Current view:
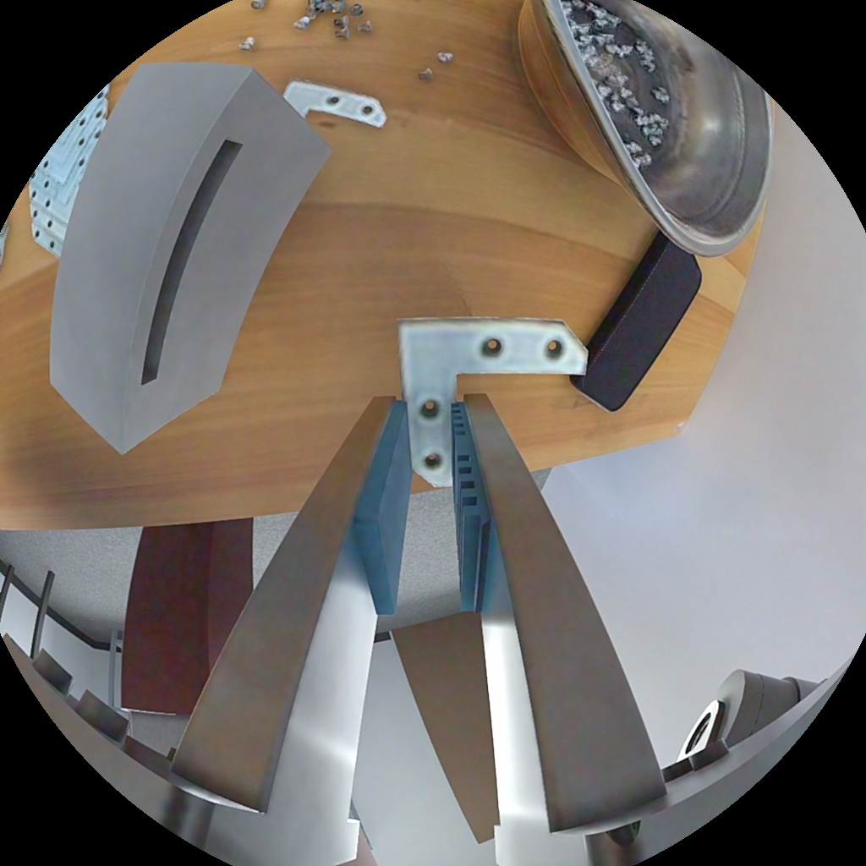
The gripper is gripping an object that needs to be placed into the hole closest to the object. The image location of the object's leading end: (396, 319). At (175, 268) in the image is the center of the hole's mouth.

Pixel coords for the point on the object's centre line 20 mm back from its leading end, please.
(460, 376)
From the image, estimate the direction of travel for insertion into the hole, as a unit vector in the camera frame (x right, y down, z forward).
[-0.84, -0.50, -0.21]
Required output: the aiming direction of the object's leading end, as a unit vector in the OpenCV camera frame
[-0.73, -0.61, -0.30]
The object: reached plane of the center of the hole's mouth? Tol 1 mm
no
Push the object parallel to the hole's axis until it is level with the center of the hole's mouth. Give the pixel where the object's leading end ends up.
(249, 239)
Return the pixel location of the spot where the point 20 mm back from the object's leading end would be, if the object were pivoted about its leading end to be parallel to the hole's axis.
(470, 365)
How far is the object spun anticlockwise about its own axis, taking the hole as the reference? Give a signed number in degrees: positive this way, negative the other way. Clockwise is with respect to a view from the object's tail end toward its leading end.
1
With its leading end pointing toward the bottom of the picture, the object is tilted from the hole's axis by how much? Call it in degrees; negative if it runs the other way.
-10
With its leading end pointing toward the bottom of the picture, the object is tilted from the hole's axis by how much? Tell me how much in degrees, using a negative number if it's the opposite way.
-10
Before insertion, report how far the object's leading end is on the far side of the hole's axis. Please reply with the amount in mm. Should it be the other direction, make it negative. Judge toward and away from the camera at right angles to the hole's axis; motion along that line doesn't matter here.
20
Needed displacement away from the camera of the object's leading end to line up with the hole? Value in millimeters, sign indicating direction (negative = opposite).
-20
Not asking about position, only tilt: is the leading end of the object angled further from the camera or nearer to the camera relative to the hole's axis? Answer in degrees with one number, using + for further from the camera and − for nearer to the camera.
-4
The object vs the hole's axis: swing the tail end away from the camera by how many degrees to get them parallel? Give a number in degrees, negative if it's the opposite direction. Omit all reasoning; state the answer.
-4
